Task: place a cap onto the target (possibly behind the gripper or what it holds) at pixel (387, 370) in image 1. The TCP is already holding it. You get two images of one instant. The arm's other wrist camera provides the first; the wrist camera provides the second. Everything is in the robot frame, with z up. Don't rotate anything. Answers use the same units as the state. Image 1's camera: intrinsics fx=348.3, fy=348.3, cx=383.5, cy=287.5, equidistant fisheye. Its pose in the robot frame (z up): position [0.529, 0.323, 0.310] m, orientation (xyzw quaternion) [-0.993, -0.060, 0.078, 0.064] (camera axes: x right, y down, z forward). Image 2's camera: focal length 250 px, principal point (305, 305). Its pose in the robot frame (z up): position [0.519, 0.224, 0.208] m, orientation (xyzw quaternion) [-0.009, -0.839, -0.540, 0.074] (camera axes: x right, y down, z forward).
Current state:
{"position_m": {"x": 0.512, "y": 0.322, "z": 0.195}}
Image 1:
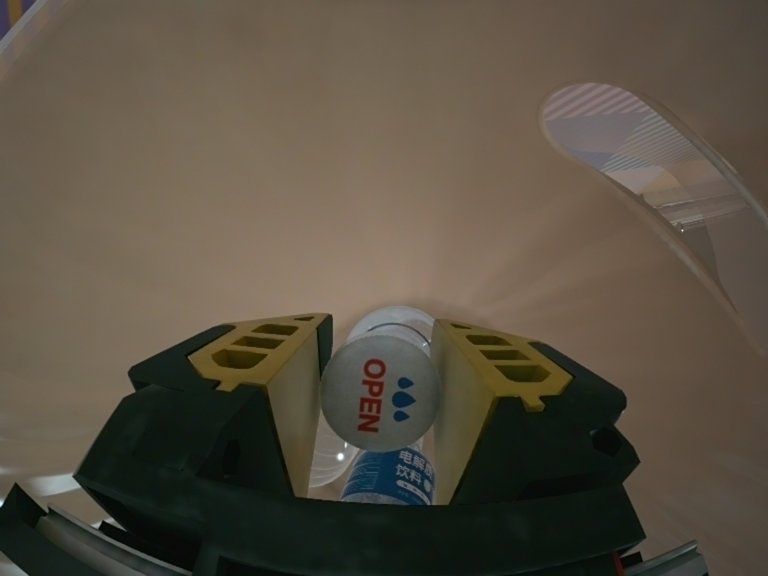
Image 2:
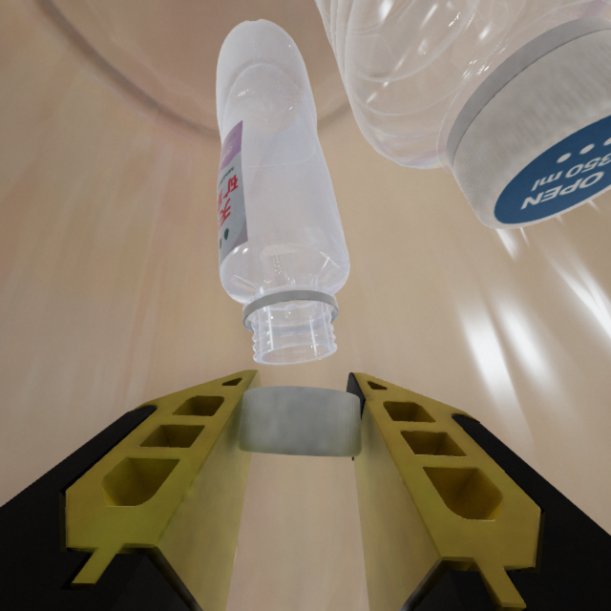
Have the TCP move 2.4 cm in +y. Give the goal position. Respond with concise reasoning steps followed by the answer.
Now at {"x": 0.512, "y": 0.322, "z": 0.195}
Move by {"x": 0.000, "y": 0.024, "z": 0.000}
x: 0.512 + 0.000 = 0.512
y: 0.322 + 0.024 = 0.346
z: 0.195 + 0.000 = 0.195
Answer: {"x": 0.512, "y": 0.346, "z": 0.195}
